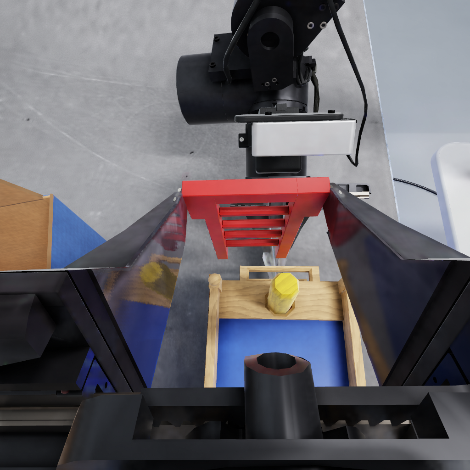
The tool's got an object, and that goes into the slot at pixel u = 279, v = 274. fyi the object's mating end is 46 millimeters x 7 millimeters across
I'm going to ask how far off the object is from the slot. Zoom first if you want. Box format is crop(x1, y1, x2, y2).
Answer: crop(110, 100, 330, 320)
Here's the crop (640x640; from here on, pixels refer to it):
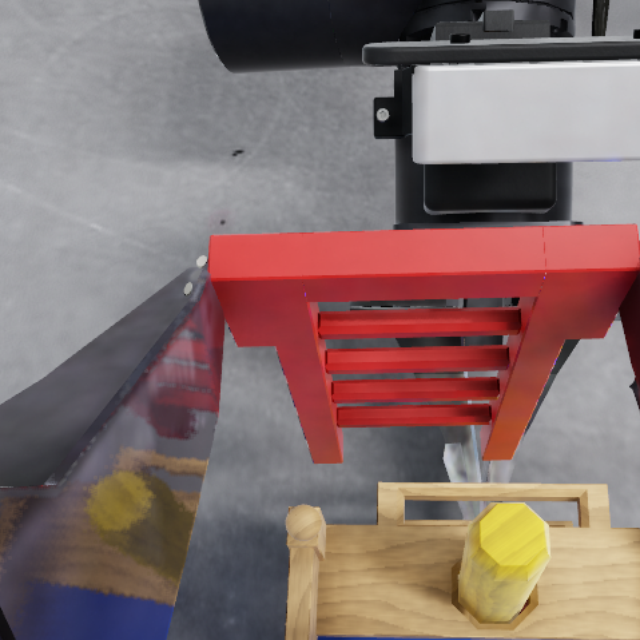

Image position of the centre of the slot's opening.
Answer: [492, 507]

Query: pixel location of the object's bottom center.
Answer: [411, 453]

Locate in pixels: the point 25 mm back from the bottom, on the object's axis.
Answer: [413, 421]

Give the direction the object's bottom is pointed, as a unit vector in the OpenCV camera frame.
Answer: [0.03, 0.33, 0.94]

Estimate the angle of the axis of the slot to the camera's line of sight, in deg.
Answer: 16

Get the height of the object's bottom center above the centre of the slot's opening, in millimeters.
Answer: 33.7

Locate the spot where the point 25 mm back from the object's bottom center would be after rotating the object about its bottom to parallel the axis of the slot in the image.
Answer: [410, 414]

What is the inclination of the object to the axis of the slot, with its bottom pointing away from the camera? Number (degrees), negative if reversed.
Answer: 3

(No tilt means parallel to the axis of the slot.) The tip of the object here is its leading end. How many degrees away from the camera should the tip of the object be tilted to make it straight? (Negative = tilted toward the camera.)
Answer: -3°

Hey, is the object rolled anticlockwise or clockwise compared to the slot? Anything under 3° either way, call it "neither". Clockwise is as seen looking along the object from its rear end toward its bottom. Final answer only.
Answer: neither

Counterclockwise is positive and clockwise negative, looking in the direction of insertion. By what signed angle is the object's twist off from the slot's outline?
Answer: +2°

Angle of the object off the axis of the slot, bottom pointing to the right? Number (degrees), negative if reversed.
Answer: -2

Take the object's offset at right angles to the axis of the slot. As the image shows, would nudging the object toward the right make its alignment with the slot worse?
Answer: No

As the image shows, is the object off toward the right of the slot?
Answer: No

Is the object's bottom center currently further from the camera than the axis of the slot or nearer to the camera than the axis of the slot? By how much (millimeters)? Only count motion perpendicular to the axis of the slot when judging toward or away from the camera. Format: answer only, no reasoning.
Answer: 1.3 mm further

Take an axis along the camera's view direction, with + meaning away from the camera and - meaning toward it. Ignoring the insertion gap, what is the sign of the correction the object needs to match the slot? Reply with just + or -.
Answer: -
